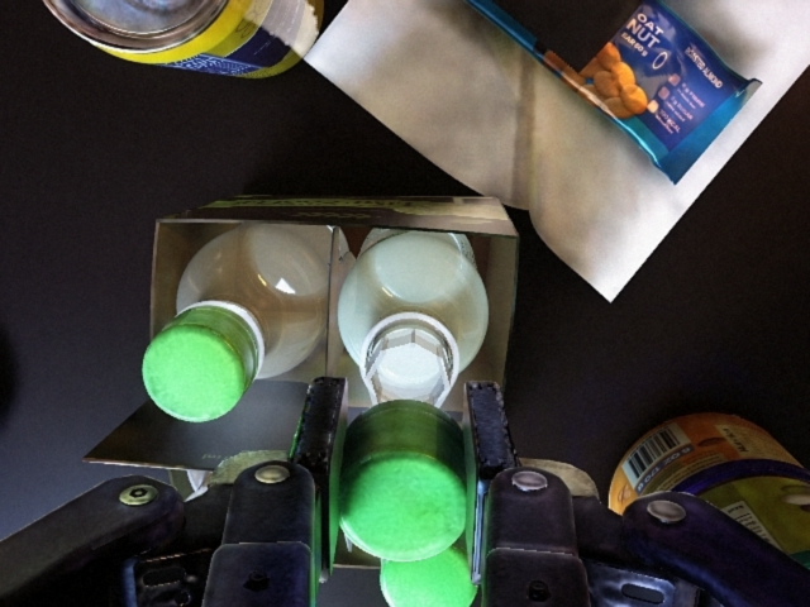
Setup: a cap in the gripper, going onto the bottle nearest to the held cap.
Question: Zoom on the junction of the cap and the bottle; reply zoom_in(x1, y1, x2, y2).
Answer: zoom_in(300, 270, 570, 540)
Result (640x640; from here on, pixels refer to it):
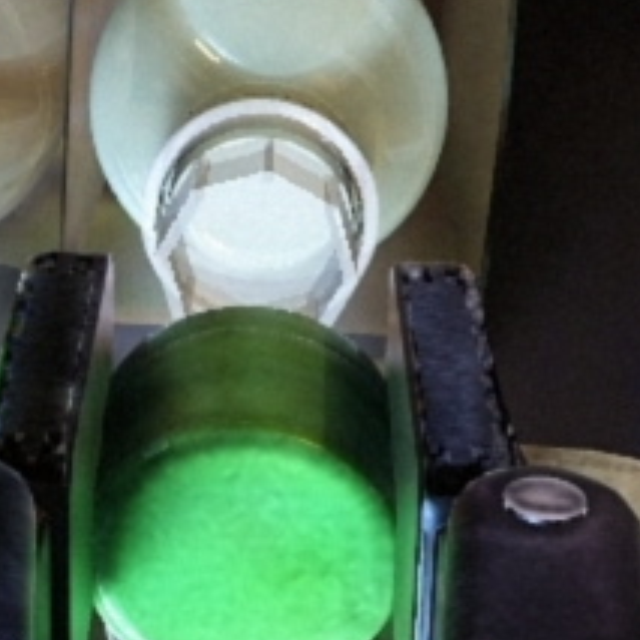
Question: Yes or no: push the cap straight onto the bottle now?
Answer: No. Swing the cap's back end 9 deg nearer to the camera, pivoting on its leading end. Shift the cap 3 mm nearer to the camera. Then guide it straight on.
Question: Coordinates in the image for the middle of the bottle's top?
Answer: (256, 268)
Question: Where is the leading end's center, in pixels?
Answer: (248, 440)
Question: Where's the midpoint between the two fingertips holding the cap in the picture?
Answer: (252, 360)
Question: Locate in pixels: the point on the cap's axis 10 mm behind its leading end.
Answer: (245, 508)
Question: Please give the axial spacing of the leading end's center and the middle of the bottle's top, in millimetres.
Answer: 37 mm
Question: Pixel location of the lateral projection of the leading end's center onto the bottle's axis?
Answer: (245, 410)
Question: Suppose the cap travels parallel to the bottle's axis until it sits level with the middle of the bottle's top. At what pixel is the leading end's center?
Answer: (258, 293)
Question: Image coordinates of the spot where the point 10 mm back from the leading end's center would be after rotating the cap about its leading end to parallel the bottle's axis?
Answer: (244, 491)
